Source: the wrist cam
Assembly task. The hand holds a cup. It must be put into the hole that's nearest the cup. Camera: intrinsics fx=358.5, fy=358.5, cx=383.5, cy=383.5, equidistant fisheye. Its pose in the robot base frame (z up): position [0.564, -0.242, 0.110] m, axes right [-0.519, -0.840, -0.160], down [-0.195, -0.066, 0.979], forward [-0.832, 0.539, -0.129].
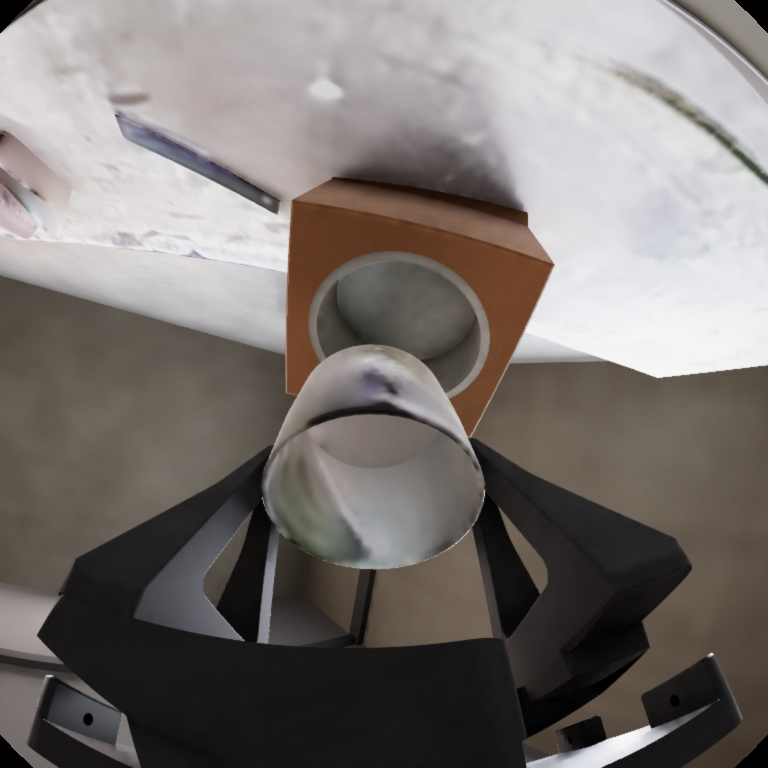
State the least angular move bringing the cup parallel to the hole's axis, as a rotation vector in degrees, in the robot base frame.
[-14, -9, 6]

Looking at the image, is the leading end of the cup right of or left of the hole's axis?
Left

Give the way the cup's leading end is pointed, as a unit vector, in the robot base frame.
[-0.63, 0.54, -0.55]

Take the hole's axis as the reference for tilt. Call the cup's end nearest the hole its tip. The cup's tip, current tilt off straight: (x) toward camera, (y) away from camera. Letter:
y

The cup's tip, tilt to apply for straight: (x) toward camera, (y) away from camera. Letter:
x

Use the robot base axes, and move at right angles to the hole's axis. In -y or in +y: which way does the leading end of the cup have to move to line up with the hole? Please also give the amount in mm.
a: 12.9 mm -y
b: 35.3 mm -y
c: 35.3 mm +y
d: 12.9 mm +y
a

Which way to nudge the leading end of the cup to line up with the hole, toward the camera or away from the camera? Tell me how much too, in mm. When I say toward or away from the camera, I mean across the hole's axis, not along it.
22.8 mm toward

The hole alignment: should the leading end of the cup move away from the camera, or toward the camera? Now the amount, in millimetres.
22.8 mm toward

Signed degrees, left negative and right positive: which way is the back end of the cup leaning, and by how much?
+8°

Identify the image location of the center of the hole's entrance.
(397, 339)

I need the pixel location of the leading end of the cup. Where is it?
(372, 411)

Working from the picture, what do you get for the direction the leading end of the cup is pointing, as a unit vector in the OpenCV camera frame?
[-0.03, -0.45, 0.89]

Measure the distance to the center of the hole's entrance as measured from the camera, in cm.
14.4 cm

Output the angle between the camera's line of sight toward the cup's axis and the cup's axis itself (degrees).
31

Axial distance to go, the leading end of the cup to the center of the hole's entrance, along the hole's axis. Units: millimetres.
19.8 mm

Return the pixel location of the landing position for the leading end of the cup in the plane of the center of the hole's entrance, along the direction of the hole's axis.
(380, 379)

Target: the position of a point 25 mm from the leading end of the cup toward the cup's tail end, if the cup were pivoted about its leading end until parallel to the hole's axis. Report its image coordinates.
(360, 460)
